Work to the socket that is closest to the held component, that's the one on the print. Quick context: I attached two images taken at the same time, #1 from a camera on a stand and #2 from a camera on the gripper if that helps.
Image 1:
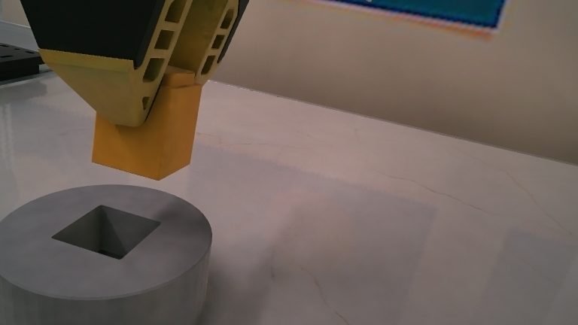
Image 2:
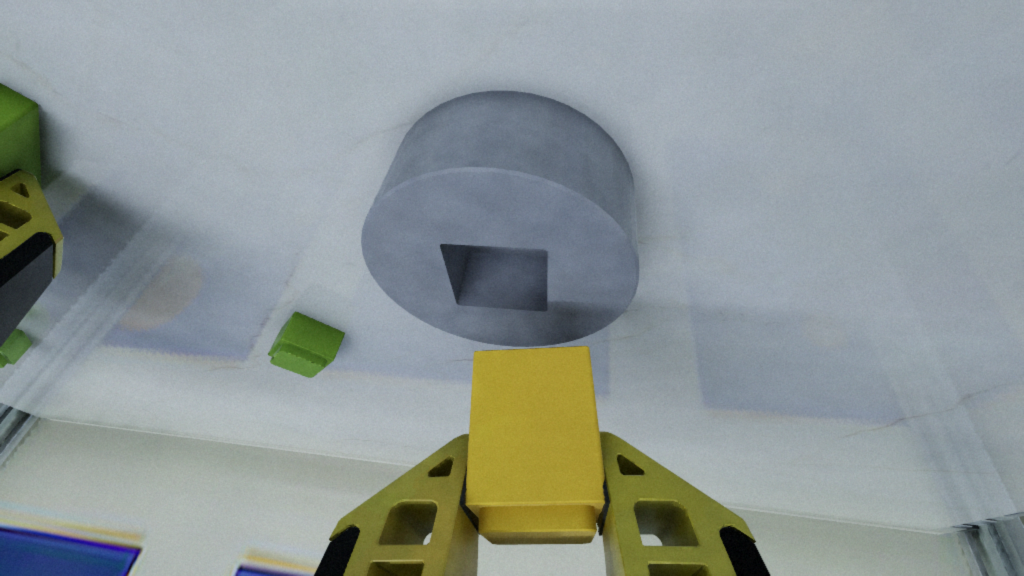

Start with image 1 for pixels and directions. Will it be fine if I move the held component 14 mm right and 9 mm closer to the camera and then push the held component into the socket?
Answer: No. That move goes the wrong way. Tilt the held component's back end 5 deg left and 6 deg closer to the camera, pivoting on its leading end. Shift the held component 14 mm left and 9 mm closer to the camera. Then guide it straight in.
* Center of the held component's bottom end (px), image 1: (143, 162)
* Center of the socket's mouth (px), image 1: (109, 229)
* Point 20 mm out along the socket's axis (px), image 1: (109, 190)
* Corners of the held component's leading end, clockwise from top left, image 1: (89, 161), (130, 147), (190, 163), (158, 181)
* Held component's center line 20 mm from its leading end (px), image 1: (149, 119)
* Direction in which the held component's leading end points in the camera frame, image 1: [-0.21, 0.94, 0.26]
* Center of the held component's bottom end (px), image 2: (533, 372)
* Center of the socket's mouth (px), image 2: (497, 280)
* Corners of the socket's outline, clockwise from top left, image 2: (439, 243), (547, 249), (547, 311), (457, 305)
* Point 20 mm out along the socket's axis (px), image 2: (487, 331)
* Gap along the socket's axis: 29 mm
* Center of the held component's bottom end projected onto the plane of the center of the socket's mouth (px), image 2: (542, 295)
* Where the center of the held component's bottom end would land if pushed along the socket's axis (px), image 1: (141, 218)
